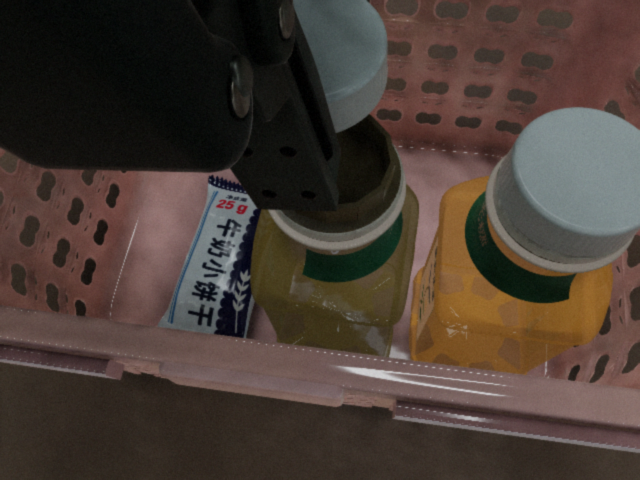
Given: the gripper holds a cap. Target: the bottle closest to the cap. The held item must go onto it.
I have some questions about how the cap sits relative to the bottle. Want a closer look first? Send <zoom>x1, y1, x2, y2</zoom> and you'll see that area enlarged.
<zoom>140, 0, 470, 330</zoom>
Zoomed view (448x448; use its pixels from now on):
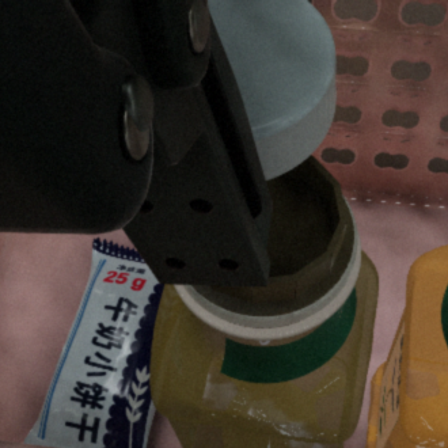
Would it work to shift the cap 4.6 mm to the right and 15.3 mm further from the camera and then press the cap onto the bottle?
Not yet. That move goes the wrong way. Shift the cap 4.6 mm to the right and 15.3 mm nearer to the camera. Then guide it straight on.
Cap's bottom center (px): [232, 101]
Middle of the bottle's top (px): [262, 210]
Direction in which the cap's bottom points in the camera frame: [0.06, 0.42, 0.91]
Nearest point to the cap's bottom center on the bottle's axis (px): [261, 167]
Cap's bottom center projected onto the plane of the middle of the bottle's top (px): [236, 149]
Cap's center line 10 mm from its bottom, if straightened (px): [228, 63]
